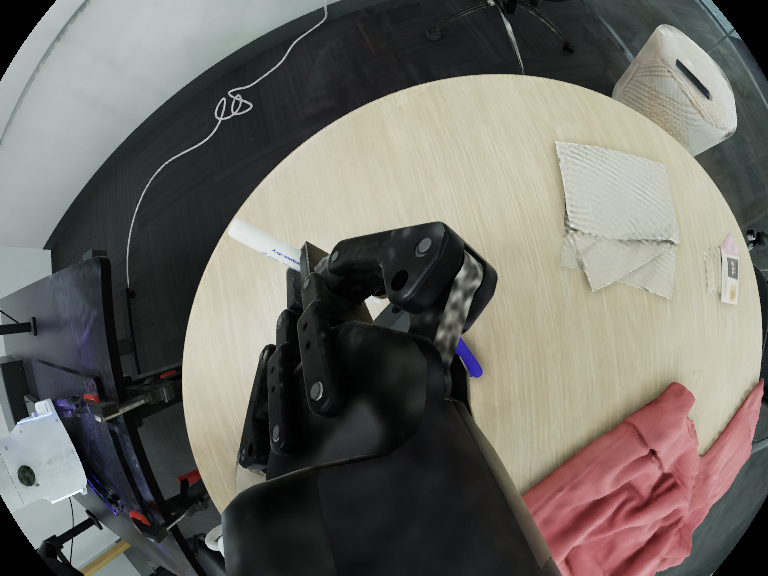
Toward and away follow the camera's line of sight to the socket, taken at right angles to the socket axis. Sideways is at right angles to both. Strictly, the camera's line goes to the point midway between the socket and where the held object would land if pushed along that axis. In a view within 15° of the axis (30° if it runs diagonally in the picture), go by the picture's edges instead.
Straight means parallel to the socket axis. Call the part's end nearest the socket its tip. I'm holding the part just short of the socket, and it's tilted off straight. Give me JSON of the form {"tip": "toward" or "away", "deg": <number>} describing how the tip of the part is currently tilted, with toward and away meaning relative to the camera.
{"tip": "away", "deg": 11}

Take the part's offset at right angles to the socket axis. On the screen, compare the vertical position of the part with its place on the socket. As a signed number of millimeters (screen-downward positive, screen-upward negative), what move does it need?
-6.4 mm

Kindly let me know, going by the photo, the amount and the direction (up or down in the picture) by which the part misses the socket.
Down, 6.4 mm

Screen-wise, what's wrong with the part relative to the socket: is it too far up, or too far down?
It's too far down on the screen.

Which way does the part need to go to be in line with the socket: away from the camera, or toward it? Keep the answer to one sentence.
It needs to go away from the camera.

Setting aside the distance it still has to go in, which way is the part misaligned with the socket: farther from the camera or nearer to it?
Nearer

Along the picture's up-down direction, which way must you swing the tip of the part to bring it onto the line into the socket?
Downward

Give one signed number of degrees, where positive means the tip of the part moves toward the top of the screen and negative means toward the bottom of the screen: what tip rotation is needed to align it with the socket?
-13

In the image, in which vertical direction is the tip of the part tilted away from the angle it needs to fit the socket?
Up
